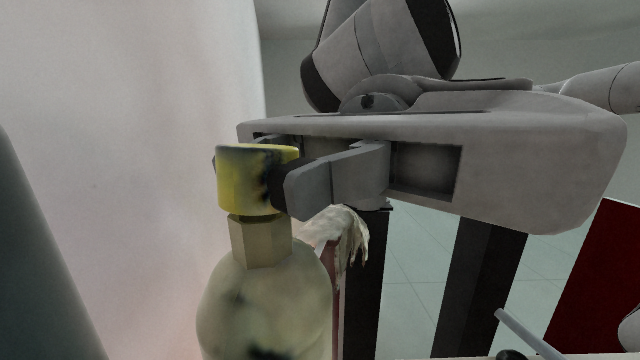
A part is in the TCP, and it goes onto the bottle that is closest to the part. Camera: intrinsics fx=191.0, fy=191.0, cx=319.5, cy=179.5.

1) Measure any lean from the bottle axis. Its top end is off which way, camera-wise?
Away from the camera.

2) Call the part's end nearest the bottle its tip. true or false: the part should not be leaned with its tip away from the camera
false

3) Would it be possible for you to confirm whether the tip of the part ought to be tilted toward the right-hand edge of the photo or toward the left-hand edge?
It ought to be tilted toward the right-hand edge.

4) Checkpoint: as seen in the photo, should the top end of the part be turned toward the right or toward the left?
left

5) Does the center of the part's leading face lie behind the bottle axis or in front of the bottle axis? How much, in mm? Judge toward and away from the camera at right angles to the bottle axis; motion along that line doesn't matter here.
0 mm

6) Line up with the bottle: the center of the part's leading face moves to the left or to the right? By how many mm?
0 mm

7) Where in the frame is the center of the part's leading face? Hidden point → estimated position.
(260, 201)

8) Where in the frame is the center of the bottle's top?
(261, 209)

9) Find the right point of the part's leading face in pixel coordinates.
(297, 199)

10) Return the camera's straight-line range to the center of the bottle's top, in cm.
9.2 cm

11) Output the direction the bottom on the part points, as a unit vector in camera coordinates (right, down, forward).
[-0.05, 0.97, 0.22]

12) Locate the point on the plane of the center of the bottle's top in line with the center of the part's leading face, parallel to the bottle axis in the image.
(261, 209)
